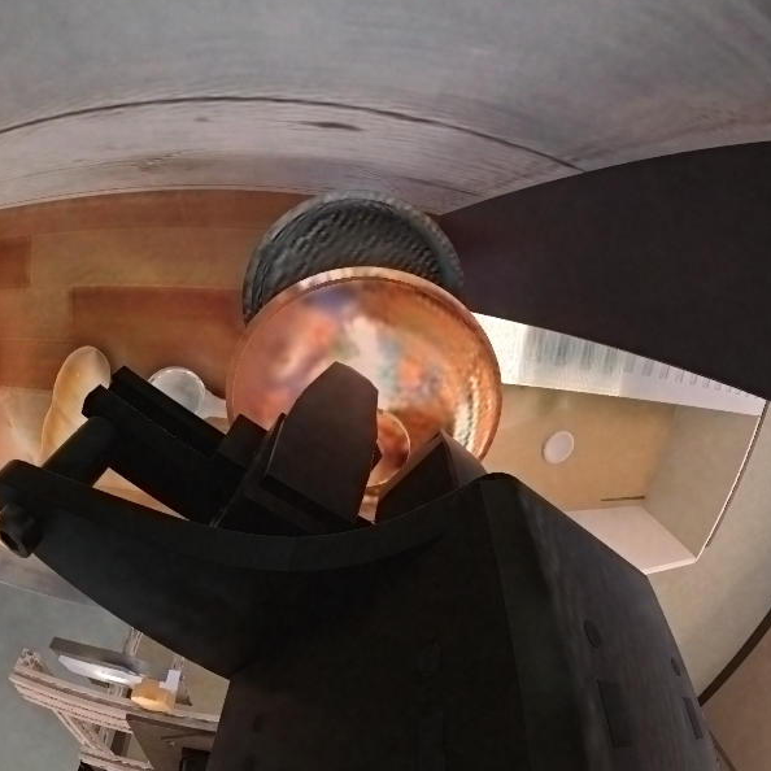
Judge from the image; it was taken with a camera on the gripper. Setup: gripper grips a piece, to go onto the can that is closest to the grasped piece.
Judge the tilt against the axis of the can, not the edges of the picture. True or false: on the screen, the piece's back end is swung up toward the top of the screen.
False
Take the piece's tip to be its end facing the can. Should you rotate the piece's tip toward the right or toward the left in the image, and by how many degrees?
Toward the left, 5°
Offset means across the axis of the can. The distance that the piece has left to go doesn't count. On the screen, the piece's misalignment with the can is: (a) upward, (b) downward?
(b) downward
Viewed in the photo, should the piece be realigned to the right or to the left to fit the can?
Left
